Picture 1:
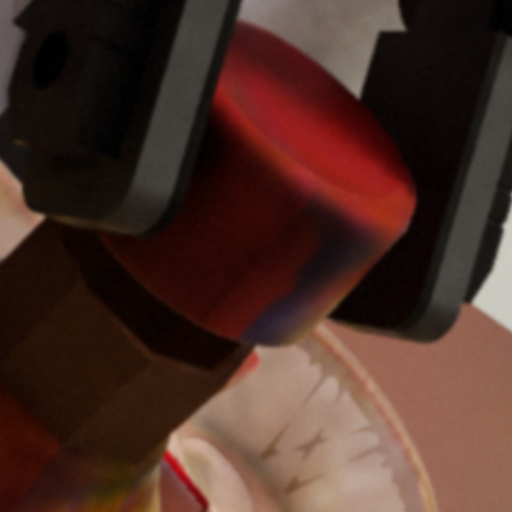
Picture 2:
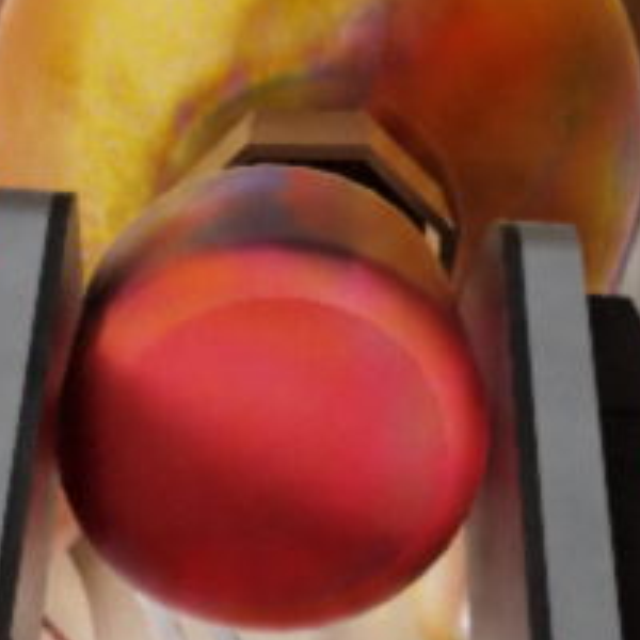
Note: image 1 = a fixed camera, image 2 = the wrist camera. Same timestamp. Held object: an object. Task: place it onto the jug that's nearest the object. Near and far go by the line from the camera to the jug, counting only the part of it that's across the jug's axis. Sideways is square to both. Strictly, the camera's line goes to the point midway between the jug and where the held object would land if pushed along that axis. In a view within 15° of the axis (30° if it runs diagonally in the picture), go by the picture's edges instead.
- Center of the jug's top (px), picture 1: [157, 279]
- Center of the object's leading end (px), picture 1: [193, 240]
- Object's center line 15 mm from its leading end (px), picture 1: [267, 152]
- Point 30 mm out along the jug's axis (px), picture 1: [329, 116]
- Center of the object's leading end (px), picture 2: [269, 340]
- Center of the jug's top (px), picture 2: [307, 286]
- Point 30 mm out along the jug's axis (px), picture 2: [304, 410]
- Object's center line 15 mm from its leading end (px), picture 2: [274, 416]
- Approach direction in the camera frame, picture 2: [0.00, -0.21, 0.98]
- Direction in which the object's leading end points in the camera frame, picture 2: [-0.06, -0.29, 0.96]
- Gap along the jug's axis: 4 mm
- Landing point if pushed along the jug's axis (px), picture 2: [270, 325]
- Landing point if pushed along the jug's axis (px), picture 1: [171, 261]

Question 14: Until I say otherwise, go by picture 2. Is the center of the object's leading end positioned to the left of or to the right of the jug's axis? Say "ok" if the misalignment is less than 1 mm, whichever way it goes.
Left

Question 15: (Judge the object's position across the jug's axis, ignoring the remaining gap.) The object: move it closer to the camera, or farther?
Closer

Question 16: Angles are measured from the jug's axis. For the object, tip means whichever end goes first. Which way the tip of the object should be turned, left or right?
It should be turned to the right.

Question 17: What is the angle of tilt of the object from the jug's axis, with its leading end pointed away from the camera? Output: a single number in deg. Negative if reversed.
-4
